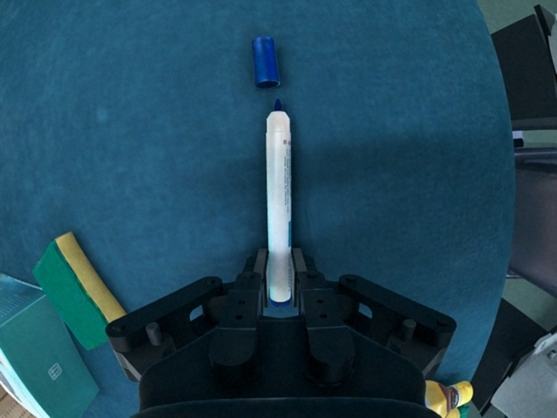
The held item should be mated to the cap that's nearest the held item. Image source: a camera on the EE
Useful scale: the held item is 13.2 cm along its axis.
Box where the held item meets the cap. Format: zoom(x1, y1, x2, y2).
zoom(230, 40, 330, 140)
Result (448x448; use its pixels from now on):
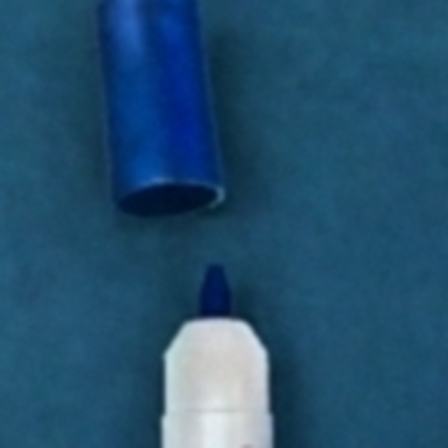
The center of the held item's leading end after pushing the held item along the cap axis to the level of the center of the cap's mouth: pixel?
(206, 195)
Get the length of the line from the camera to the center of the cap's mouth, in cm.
15.0 cm
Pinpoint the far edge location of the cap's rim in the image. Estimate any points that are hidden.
(170, 215)
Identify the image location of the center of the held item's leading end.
(215, 265)
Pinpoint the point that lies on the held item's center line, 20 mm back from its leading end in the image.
(217, 414)
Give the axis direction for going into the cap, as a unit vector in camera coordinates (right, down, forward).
[-0.11, -0.98, -0.19]
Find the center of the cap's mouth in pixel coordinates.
(167, 200)
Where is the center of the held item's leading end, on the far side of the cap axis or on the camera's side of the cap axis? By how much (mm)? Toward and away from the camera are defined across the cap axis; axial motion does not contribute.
0 mm
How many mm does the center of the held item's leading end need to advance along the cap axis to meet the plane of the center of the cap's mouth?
10 mm
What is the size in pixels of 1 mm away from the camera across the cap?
2.3
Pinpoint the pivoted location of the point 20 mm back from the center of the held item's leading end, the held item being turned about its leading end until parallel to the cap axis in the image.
(231, 413)
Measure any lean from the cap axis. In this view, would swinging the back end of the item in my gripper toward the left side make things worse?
Yes
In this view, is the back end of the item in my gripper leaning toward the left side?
Yes
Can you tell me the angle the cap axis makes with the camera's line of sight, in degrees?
72°
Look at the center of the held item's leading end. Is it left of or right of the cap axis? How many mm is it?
right, 5 mm
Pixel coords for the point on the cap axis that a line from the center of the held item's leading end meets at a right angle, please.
(175, 271)
